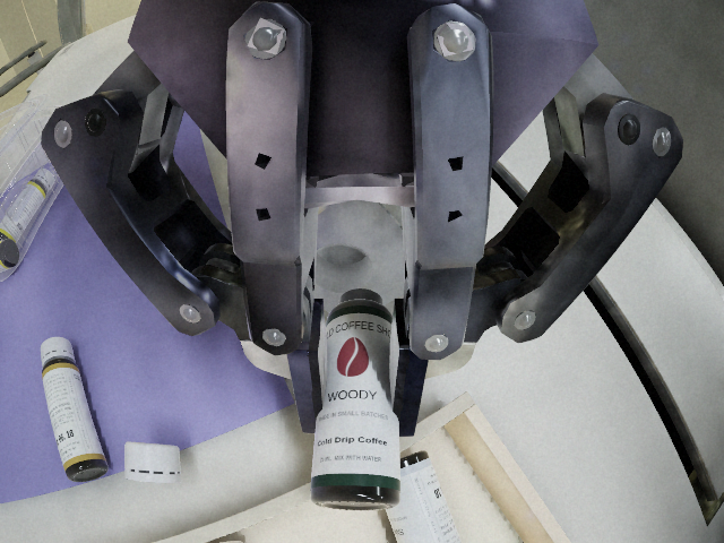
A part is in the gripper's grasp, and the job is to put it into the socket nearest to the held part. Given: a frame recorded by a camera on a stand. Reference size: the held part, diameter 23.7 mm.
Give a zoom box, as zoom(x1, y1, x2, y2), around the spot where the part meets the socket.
zoom(110, 70, 530, 490)
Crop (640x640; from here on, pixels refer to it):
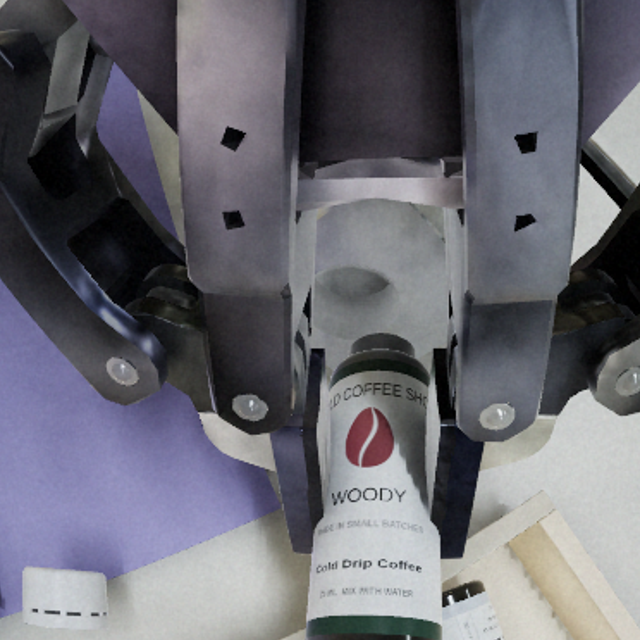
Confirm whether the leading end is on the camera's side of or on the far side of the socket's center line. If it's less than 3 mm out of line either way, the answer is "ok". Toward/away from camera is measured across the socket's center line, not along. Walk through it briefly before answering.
Leading end at (382, 355), socket at (350, 304)
Gap along the axis ≈ 13.2 mm
Pushed straight in, it lands at (382, 318)
Its miss has a component of 12.4 px away from the camera
Scale that way ≈ 2.95 px/mm
Offset = 12.4 / 2.95 = 4.2 mm
=> far side
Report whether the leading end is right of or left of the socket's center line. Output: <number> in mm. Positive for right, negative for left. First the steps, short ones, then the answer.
Leading end at (382, 355), socket at (350, 304)
Gap along the axis ≈ 13.2 mm
Pushed straight in, it lands at (382, 318)
Its miss has a component of 32.9 px right
Scale that way ≈ 3.95 px/mm
Offset = 32.9 / 3.95 = 8.3 mm
=> 8.3
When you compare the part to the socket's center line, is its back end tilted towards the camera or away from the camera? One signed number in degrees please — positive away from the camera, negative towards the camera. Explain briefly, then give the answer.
If it were straight, the part would be seen about 47° from end-on
It's seen about 50° from end-on
Its back end leans 50 - 47 = 3° away from the camera, so its leading end points towards the camera
=> 3
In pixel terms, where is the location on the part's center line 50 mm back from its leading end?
(376, 560)
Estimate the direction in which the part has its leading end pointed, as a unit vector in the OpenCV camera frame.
[0.02, -0.70, 0.71]
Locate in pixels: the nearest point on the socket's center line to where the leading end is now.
(347, 341)
